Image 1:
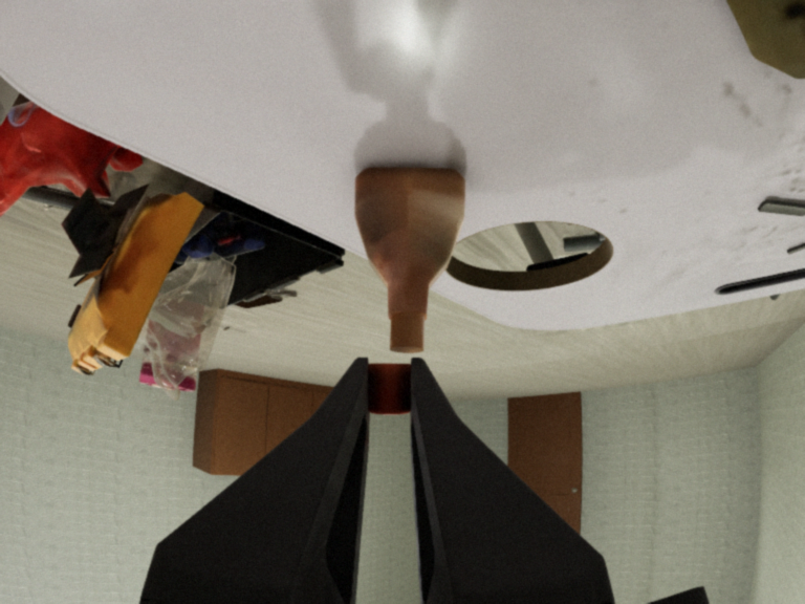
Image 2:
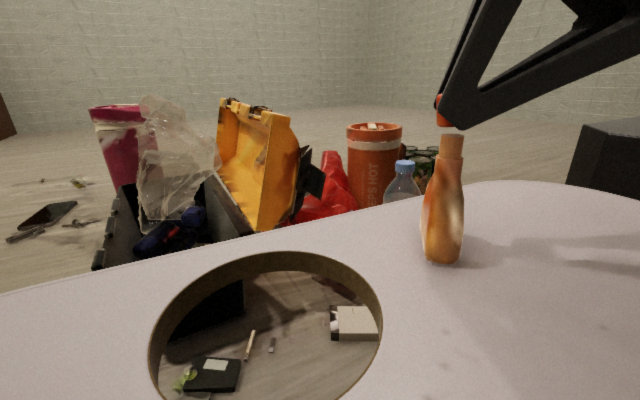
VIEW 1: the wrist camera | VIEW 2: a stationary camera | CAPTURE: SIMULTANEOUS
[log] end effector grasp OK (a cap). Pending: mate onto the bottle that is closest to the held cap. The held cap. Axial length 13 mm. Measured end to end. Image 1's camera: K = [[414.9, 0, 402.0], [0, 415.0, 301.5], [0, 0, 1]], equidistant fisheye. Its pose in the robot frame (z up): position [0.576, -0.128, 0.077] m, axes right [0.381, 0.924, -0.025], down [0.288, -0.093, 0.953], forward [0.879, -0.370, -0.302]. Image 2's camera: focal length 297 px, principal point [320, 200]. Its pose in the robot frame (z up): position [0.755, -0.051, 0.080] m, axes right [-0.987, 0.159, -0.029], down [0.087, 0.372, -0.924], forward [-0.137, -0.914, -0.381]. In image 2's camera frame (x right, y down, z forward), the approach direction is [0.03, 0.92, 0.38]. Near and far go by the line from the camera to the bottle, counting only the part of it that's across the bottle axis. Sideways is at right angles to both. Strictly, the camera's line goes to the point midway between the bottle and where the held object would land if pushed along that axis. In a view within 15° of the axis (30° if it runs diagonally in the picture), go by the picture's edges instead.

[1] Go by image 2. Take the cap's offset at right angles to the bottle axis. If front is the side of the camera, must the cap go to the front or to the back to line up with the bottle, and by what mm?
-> To the front, 4.5 mm.
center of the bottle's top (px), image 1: [406, 349]
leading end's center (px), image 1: [389, 363]
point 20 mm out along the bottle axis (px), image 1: [405, 423]
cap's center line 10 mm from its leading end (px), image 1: [389, 400]
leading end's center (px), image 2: [452, 124]
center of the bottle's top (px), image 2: [452, 135]
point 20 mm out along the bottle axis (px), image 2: [459, 85]
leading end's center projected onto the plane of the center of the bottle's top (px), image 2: [450, 133]
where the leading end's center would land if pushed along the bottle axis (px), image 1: [390, 349]
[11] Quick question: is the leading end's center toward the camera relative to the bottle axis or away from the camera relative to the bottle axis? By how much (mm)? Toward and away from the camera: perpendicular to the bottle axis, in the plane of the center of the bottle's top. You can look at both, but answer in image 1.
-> 0.1 mm away
